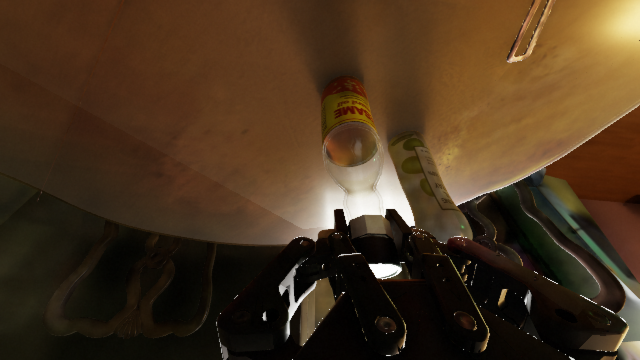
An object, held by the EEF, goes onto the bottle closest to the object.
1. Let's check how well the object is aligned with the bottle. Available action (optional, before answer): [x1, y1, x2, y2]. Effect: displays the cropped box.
[310, 190, 410, 290]
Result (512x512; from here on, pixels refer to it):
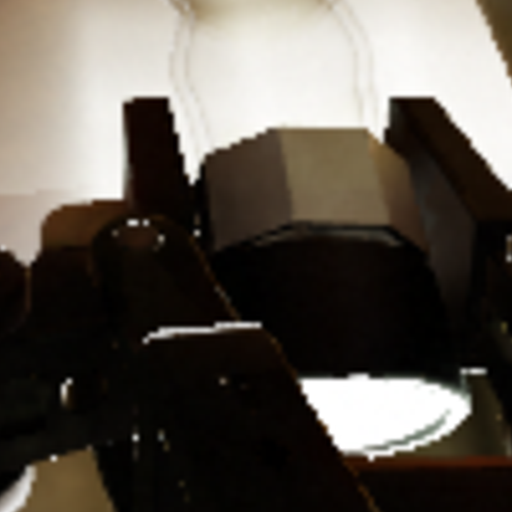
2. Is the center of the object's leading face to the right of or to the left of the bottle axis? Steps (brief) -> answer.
Leading end at [300, 291], bottle at [312, 273]
Gap along the axis ≈ 0.6 mm
Pushed straight on, it lands at [299, 287]
Its miss has a component of 14.9 px to the left
Scale that way ≈ 7.68 px/mm
Offset = 14.9 / 7.68 = 1.9 mm
Final answer: left
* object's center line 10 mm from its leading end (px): [313, 367]
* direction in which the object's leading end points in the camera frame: [-0.02, -0.76, 0.65]
